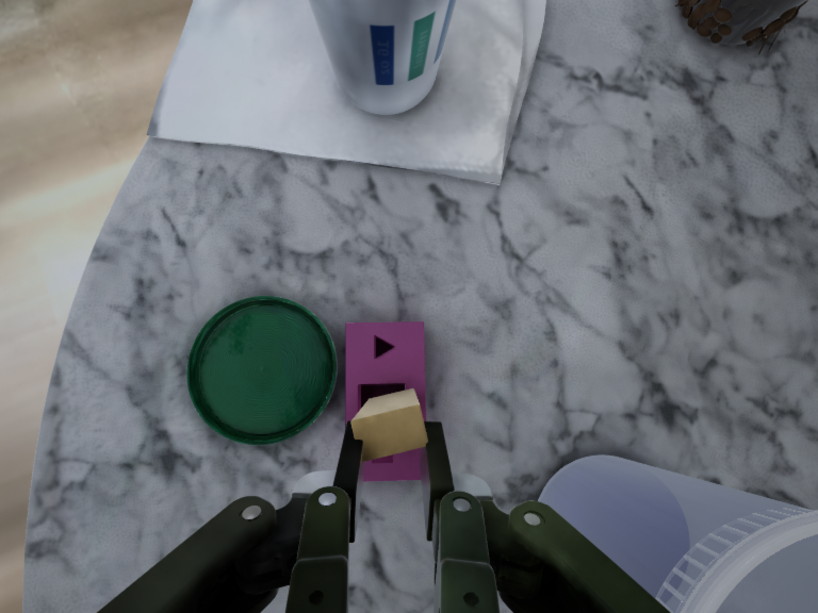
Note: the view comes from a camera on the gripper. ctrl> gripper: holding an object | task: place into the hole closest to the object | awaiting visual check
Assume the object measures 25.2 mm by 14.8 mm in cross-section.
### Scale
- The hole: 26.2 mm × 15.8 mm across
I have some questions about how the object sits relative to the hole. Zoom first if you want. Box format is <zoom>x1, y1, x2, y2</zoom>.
<zoom>330, 340, 450, 460</zoom>
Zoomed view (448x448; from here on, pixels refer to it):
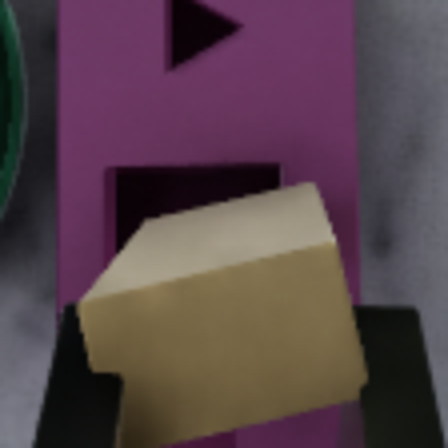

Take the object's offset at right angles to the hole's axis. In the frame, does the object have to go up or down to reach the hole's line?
It has to go up in the frame.

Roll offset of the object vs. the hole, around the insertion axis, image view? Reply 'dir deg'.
ccw 12

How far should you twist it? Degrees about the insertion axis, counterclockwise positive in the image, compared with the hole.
-12

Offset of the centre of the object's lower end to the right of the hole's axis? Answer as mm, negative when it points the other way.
6.8

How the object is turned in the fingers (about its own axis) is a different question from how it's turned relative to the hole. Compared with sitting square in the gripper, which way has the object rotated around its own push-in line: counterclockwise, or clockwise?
It has rotated counterclockwise, by 15 degrees.

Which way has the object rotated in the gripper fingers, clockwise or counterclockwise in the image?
Counterclockwise

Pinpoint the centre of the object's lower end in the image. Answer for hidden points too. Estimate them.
(240, 251)

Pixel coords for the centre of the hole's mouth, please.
(193, 219)

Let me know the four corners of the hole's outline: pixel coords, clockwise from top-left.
(102, 166), (283, 162), (285, 273), (102, 277)

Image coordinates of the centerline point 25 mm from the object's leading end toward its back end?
(236, 275)

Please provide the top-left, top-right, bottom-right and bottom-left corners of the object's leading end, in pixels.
(143, 220), (314, 180), (338, 282), (165, 323)

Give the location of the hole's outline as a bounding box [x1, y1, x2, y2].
[102, 162, 285, 277]

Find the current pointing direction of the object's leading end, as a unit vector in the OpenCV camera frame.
[-0.02, 0.13, 0.99]

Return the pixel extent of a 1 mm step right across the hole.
6.9

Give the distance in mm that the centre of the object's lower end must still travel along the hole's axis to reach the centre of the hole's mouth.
Unclear when looking along the axis: probably 0 to 12 mm. A look from the side would settle it.

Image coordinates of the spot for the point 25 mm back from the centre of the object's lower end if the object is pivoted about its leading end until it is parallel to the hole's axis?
(239, 274)

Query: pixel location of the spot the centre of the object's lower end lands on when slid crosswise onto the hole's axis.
(193, 221)

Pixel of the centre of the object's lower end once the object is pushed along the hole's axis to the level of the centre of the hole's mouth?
(240, 249)
